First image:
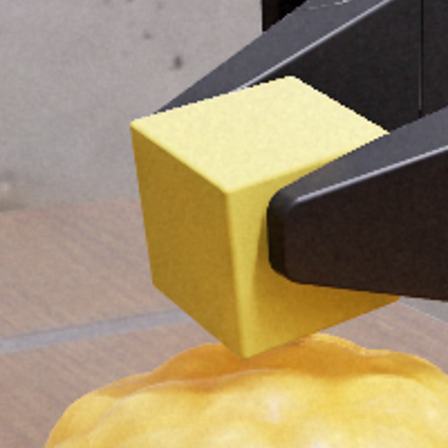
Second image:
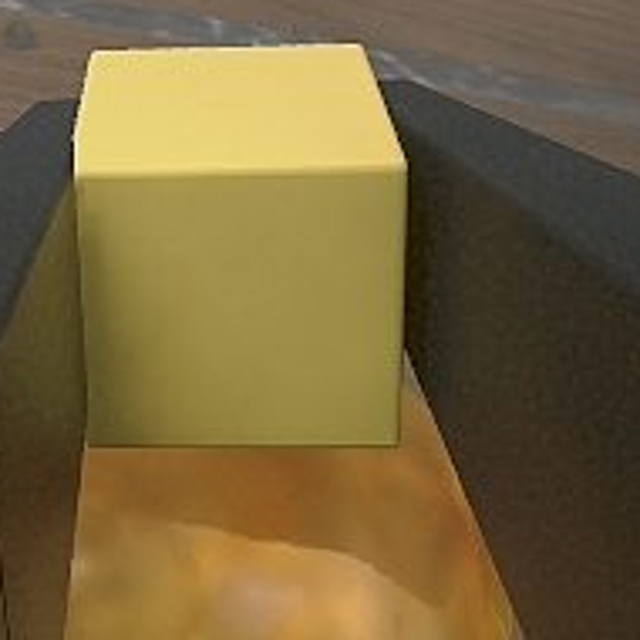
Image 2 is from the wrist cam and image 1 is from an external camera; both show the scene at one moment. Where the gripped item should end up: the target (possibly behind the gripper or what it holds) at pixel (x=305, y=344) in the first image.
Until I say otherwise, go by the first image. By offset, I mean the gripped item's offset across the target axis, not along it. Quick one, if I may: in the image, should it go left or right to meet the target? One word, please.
right
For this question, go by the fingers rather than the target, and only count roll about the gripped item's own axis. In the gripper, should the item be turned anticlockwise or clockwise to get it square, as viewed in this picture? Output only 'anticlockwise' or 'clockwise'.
anticlockwise
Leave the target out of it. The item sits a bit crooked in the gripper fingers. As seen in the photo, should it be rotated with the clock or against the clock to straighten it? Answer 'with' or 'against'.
against
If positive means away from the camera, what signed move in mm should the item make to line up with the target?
-1.3 mm
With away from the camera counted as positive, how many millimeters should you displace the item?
-1.3 mm
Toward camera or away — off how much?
1.3 mm away from the camera.
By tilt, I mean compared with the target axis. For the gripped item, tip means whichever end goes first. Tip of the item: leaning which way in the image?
Right
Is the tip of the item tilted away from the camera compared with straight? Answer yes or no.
yes
